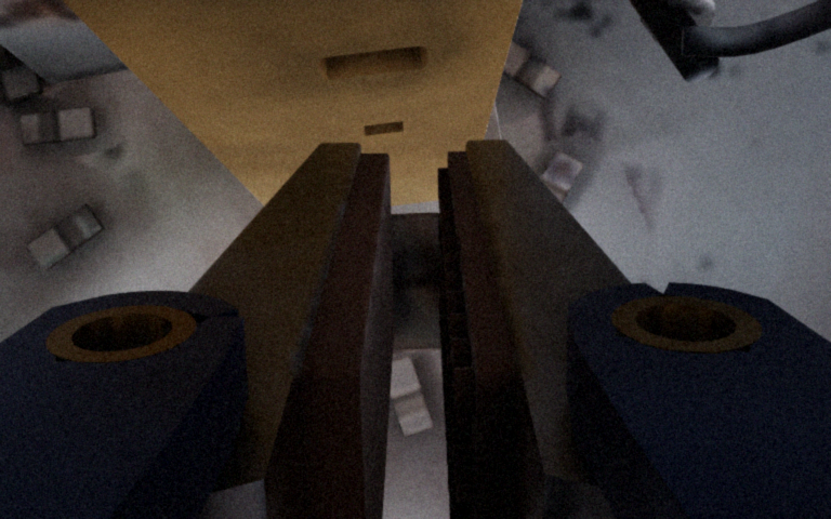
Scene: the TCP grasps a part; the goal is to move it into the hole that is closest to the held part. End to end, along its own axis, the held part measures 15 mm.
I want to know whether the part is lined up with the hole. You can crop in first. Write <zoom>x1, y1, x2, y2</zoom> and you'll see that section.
<zoom>210, 10, 620, 420</zoom>
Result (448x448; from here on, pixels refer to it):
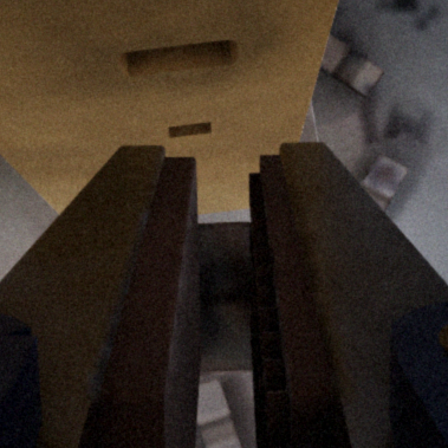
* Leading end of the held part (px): (221, 223)
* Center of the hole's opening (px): (178, 58)
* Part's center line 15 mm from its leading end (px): (227, 369)
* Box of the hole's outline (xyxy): [114, 38, 239, 77]
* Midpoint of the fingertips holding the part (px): (224, 261)
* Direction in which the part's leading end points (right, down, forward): [-0.04, -0.99, 0.13]
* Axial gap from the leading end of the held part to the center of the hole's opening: 17.0 mm
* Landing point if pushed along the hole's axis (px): (201, 65)
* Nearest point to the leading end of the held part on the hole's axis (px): (198, 221)

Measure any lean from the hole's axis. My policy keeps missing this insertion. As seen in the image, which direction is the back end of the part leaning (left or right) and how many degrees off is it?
Left, 5 degrees

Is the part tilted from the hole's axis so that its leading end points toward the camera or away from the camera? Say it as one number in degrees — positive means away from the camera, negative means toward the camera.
1

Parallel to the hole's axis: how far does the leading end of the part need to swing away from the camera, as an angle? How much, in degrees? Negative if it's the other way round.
-1

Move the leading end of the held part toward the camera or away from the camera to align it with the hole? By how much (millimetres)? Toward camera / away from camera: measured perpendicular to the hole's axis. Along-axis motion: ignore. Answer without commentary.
Toward, 2.9 mm
